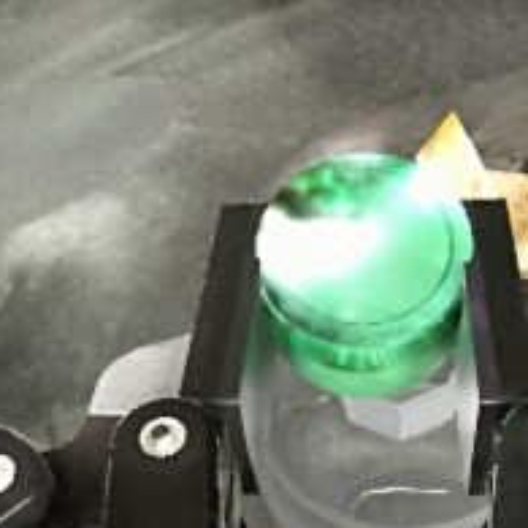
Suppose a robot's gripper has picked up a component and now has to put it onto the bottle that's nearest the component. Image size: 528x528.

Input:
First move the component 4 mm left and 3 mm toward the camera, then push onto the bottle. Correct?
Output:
Not yet. That move goes the wrong way. Move the component 4 mm right and 3 mm toward the camera. Then push it straight on.
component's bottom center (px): (366, 305)
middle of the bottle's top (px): (397, 338)
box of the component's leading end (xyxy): [270, 220, 464, 398]
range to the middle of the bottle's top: 13.1 cm
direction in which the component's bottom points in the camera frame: [0.07, 0.52, 0.85]
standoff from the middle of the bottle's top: 7 mm
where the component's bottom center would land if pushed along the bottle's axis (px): (369, 322)
